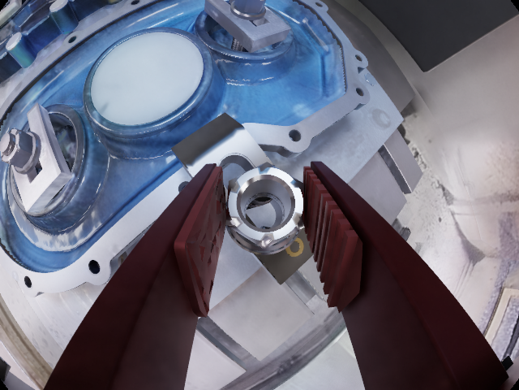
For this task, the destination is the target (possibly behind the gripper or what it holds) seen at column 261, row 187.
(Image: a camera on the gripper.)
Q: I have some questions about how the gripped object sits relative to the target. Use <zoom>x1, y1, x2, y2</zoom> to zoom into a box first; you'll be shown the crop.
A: <zoom>220, 150, 360, 290</zoom>
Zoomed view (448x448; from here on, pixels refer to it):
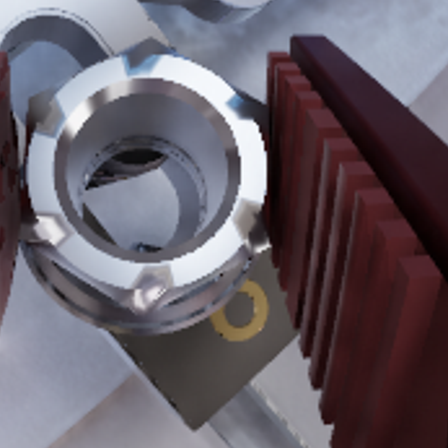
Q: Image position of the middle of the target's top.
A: [134, 120]
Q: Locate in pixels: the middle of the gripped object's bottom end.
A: [141, 207]
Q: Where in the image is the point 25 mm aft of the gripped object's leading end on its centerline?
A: [147, 167]
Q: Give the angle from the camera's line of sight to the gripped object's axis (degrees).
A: 8°
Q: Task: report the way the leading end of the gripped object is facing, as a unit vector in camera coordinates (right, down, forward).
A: [0.00, 0.23, 0.97]
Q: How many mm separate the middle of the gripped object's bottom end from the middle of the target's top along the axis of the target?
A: 5.8 mm
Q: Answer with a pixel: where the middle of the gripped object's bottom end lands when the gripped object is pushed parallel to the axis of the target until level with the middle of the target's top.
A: [130, 208]
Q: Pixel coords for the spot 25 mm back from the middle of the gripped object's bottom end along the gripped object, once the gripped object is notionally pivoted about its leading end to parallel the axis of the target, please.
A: [210, 200]
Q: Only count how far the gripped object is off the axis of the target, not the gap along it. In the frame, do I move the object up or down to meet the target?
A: up
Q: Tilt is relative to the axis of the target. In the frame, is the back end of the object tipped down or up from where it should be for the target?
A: up
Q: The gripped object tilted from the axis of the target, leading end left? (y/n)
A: No
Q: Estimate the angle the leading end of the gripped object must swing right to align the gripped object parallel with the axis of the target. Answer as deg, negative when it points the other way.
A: -13
